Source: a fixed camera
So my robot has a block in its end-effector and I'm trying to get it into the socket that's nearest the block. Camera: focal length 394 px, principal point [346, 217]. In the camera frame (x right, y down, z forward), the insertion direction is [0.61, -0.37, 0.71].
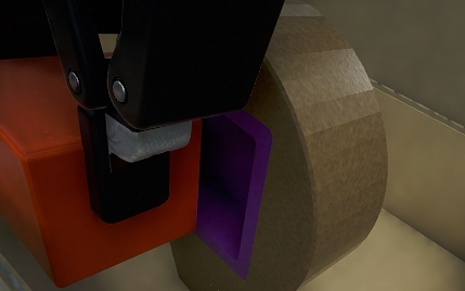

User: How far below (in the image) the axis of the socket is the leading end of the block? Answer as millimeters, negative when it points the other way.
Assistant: -11.9

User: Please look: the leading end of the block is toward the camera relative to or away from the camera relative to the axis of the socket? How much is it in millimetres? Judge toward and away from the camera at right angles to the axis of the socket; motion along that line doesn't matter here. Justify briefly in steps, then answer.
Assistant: Leading end at [160, 144], socket at [197, 167]
Gap along the axis ≈ 1.3 mm
Pushed straight in, it lands at [163, 144]
Its miss has a component of 23.6 px away from the camera
Scale that way ≈ 1.28 px/mm
Offset = 23.6 / 1.28 = 18.4 mm
=> away, 18.4 mm

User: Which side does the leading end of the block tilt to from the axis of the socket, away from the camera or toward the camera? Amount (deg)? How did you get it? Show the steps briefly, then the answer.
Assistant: If it were straight, the block would be seen about 64° from end-on
It's seen about 65° from end-on
Its tail end leans 65 - 64 = 1° away from the camera, so its leading end points toward the camera
=> toward, 1°

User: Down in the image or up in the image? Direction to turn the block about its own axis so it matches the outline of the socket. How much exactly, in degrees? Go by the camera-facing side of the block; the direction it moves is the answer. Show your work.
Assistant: Across its leading end, its midline runs from [158, 81] to [161, 195]
Matched to the socket, that would run from [158, 80] to [162, 196]
So it's rolled about 1° down in the image
=> up, 1°

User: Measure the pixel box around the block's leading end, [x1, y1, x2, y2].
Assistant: [118, 49, 204, 231]

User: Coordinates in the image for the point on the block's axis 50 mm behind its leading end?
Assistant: [5, 185]

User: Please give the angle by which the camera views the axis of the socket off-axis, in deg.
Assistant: 61°

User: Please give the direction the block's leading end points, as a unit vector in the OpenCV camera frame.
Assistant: [0.61, -0.37, 0.70]

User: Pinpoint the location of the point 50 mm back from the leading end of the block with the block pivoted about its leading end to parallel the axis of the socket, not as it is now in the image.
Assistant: [4, 184]
